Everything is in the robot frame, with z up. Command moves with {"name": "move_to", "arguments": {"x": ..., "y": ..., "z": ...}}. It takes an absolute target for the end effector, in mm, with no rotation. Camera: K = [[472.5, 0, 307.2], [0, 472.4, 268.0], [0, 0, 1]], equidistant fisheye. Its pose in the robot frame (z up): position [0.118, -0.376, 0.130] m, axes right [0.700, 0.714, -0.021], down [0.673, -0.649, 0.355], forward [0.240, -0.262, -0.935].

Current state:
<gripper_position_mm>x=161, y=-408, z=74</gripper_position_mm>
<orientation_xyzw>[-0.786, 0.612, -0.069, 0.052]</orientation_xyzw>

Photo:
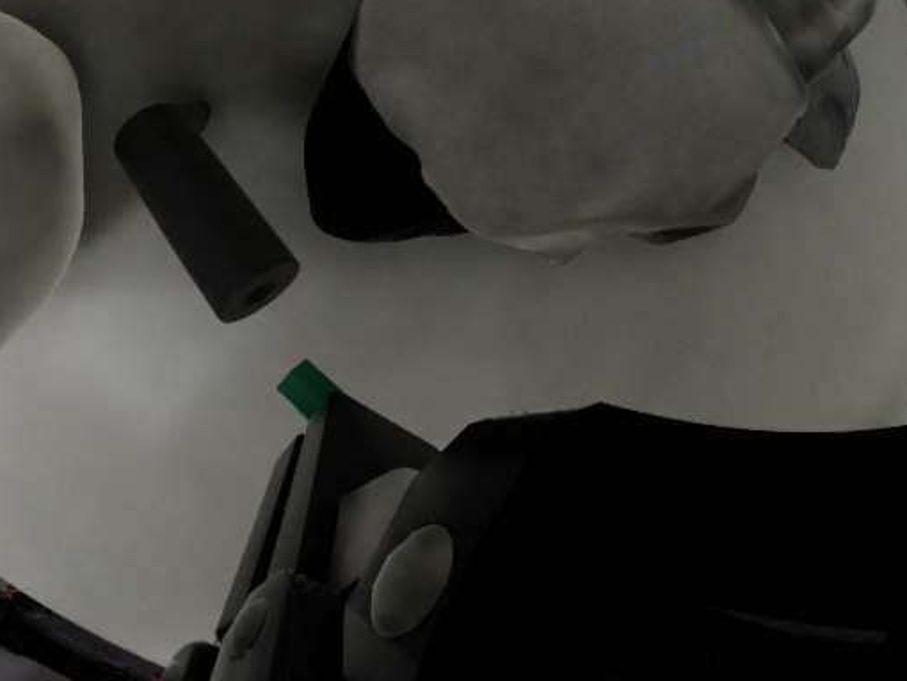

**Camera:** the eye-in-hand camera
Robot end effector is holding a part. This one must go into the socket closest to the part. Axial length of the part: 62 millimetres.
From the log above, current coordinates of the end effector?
x=161, y=-408, z=74
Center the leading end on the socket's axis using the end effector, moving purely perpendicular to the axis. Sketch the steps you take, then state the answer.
Now at x=161, y=-408, z=74
Move by x=5, y=0, z=-9
x: 161 + 5 = 166
y: -408 + 0 = -408
z: 74 - 9 = 65
Final answer: {"name": "move_to", "arguments": {"x": 166, "y": -408, "z": 65}}
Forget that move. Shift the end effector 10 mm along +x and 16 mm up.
{"name": "move_to", "arguments": {"x": 171, "y": -408, "z": 90}}
